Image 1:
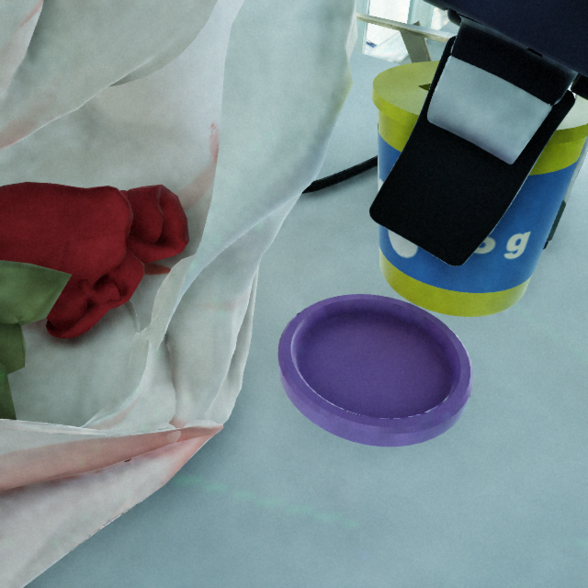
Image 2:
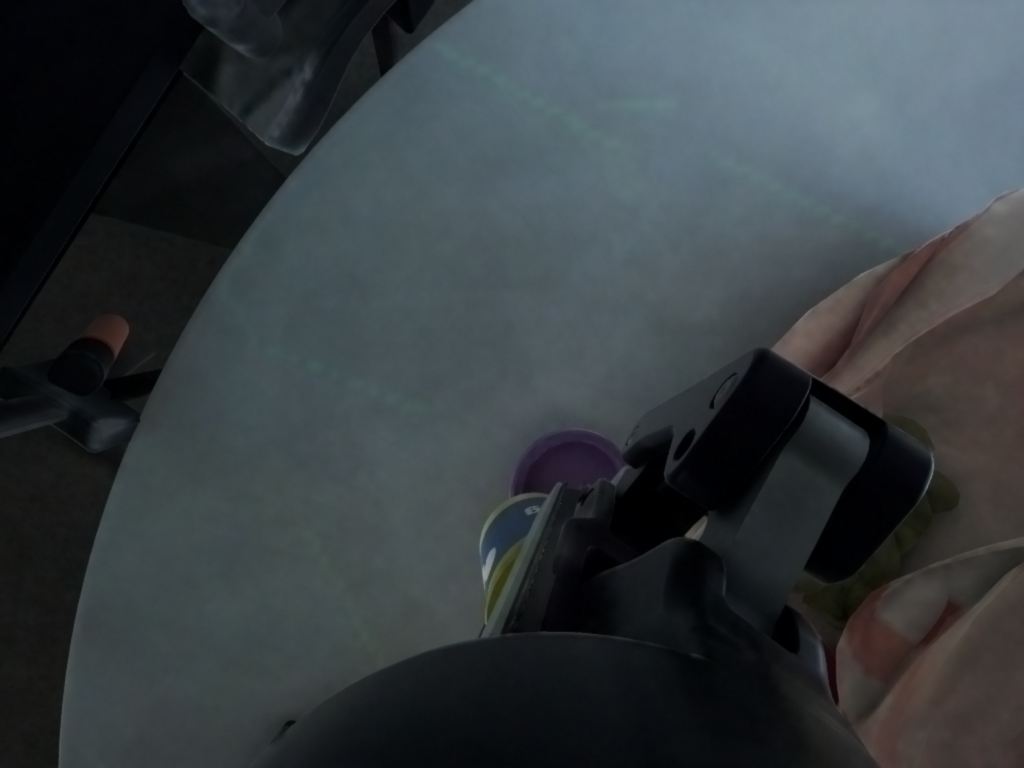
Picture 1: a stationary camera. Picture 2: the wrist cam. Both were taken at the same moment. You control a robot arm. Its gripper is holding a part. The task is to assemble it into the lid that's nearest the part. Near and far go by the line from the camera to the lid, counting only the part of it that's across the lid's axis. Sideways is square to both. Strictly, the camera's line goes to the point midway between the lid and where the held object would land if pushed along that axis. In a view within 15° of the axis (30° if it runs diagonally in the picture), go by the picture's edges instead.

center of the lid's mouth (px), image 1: (374, 351)
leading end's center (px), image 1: (450, 273)
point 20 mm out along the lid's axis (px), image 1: (386, 290)
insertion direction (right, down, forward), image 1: [-0.05, 0.80, 0.60]
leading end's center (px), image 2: (530, 542)
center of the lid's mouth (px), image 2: (574, 494)
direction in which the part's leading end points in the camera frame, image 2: [-0.17, -0.13, 0.98]
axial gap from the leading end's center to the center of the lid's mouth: 16.4 mm
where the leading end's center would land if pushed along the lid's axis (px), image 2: (522, 524)
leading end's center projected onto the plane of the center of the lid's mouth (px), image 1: (437, 321)
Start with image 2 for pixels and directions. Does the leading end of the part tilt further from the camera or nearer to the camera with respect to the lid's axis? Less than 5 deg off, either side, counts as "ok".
ok
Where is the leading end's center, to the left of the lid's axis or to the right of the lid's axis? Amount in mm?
left, 23.5 mm
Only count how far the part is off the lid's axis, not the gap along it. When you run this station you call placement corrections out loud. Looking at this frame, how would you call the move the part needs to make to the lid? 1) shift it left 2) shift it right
2
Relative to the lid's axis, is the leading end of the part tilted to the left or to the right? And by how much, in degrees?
left, 1 deg
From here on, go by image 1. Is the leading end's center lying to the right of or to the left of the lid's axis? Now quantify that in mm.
right, 14.4 mm
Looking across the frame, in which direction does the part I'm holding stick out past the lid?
To the right.
